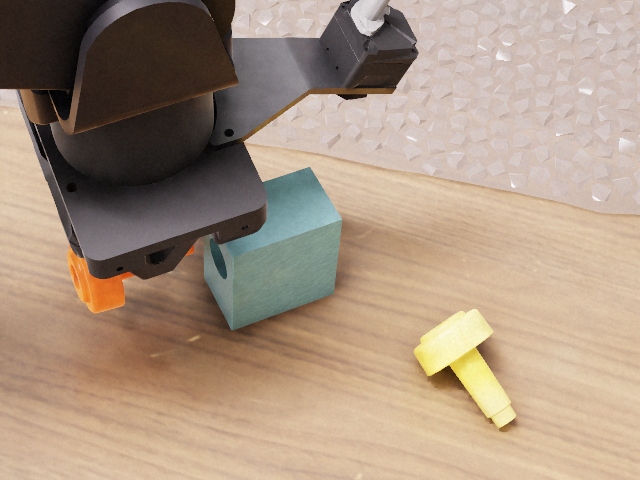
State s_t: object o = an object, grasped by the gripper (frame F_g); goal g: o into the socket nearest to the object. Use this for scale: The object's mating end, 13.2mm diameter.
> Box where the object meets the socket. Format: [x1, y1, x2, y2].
[150, 190, 290, 330]
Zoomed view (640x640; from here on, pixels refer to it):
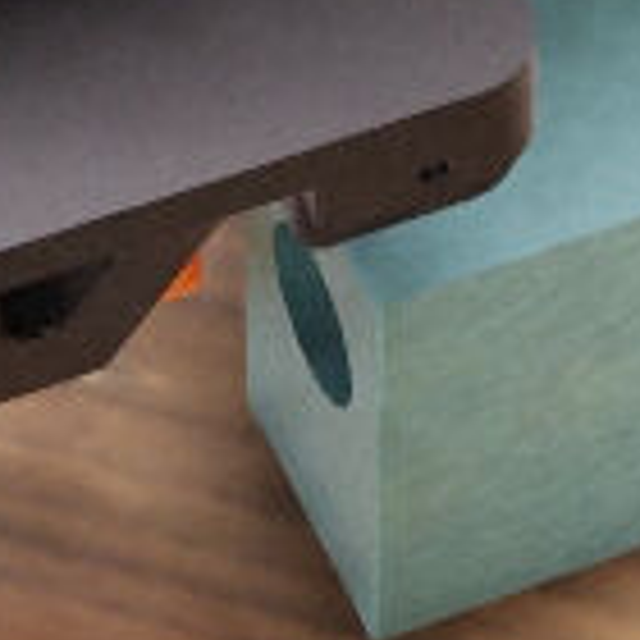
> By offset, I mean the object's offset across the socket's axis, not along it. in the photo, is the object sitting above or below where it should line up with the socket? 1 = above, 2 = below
1
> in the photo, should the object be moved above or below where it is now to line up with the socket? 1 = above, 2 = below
2
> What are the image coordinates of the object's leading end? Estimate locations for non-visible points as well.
(184, 239)
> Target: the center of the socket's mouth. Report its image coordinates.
(312, 314)
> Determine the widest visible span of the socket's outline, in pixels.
200
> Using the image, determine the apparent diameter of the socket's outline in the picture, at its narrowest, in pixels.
47
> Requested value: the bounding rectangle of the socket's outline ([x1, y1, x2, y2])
[273, 218, 351, 409]
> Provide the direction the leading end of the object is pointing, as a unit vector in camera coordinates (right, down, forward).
[0.90, -0.28, 0.32]
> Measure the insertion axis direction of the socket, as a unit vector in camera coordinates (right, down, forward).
[0.90, -0.31, 0.31]
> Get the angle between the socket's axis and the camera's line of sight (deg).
77
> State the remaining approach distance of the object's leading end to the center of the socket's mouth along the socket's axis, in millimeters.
9.2 mm
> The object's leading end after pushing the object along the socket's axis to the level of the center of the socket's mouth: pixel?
(277, 207)
